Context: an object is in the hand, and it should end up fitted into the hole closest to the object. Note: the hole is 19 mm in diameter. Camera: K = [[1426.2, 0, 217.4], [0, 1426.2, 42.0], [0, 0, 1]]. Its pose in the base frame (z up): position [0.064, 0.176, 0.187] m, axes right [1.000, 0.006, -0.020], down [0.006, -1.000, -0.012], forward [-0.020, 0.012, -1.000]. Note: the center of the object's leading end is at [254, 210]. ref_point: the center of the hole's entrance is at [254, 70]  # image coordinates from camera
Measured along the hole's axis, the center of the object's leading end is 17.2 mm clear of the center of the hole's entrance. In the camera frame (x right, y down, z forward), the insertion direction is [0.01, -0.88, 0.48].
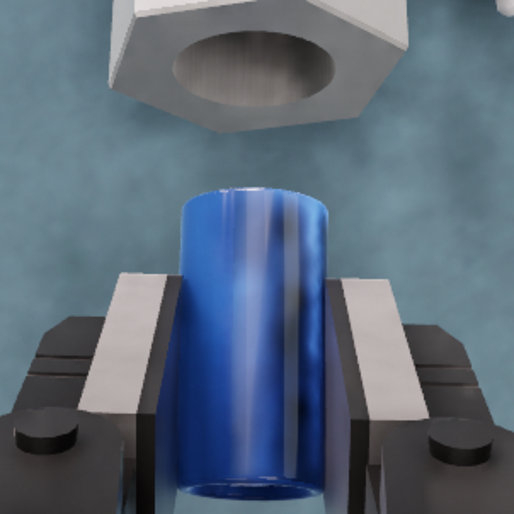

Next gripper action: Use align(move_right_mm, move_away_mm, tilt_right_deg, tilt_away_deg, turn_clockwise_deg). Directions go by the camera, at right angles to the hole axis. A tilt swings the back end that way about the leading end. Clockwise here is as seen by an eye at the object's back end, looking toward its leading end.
align(-0.1, -0.5, 1, -4, 0)

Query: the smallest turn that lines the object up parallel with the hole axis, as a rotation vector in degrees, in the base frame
[-4, 0, 1]

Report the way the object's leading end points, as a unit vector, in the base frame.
[0.01, 0.92, -0.40]

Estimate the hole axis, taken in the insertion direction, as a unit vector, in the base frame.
[0.00, 0.88, -0.47]
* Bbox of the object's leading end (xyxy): [182, 186, 327, 231]
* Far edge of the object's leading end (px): [254, 231]
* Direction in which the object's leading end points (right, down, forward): [0.02, -0.91, 0.41]
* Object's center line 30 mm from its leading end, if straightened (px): [253, 486]
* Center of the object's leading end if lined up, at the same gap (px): [253, 208]
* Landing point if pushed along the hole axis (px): [255, 72]
